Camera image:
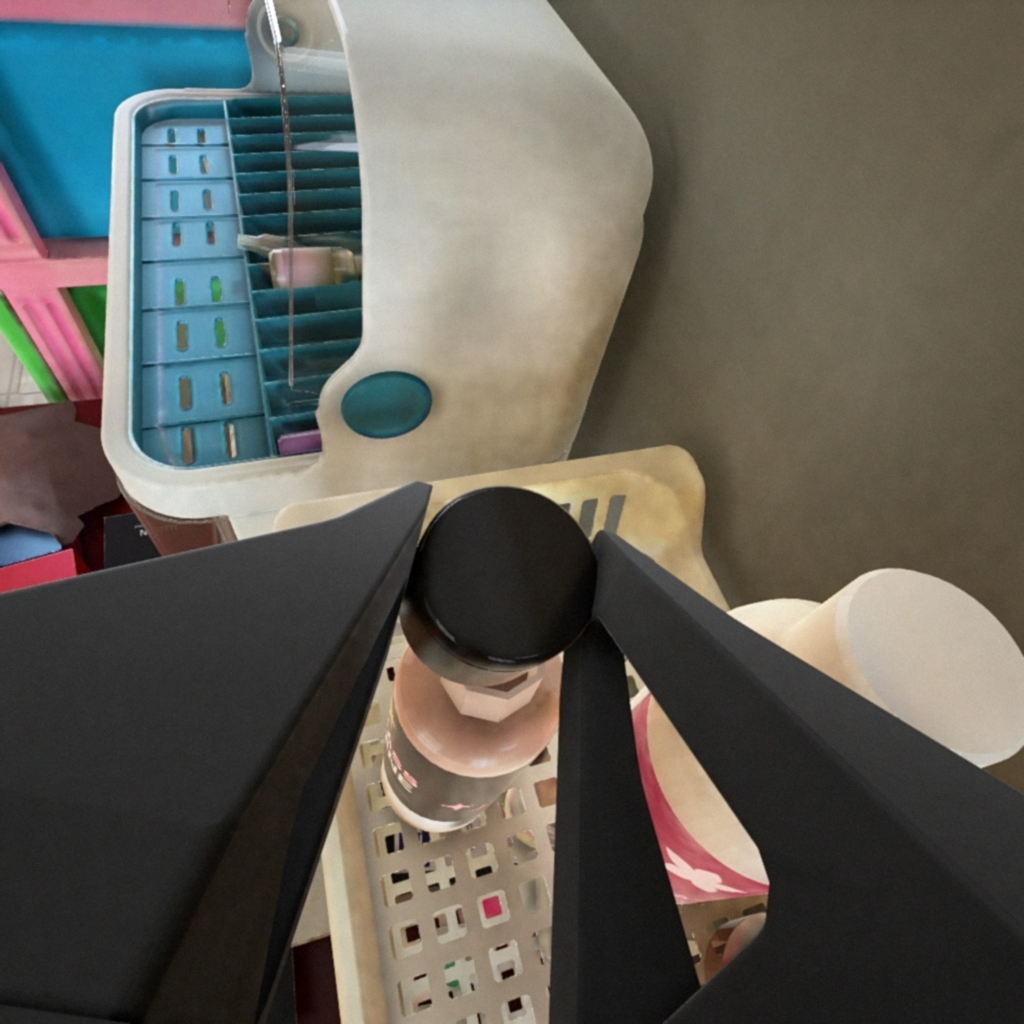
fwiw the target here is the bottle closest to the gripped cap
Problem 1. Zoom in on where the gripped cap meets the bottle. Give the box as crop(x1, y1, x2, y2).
crop(340, 470, 680, 810)
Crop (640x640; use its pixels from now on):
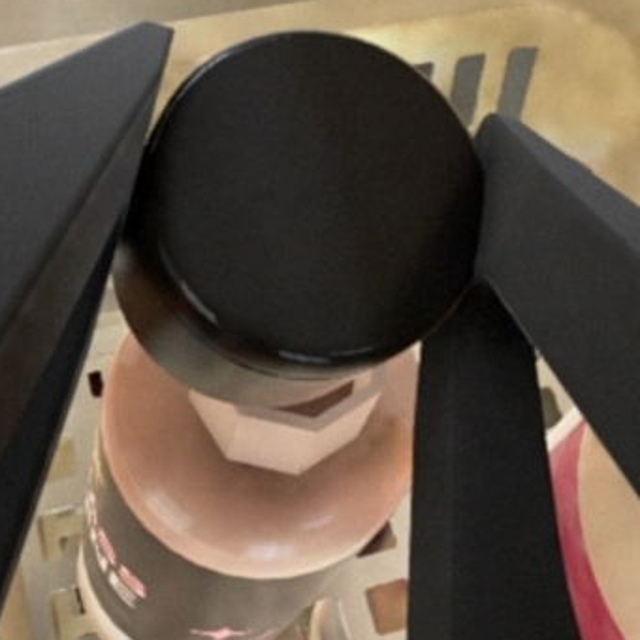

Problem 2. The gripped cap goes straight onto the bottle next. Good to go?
No. Tilt the gripped cap's tail end 7° to the left and 9° further from the camera, pivoting on its leading end. Shift the gripped cap 5.4 mm to the right and 4.9 mm further from the camera. Then guide it straight on.
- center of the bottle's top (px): [297, 333]
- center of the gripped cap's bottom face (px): [262, 252]
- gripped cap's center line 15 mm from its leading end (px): [297, 204]
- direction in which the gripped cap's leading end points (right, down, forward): [-0.23, 0.38, 0.90]
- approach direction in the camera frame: [-0.15, 0.55, 0.82]

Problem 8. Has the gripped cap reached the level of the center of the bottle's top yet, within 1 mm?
no
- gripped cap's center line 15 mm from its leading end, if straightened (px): [282, 169]
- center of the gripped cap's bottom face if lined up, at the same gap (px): [335, 222]
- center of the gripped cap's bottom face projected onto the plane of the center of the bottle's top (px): [236, 361]
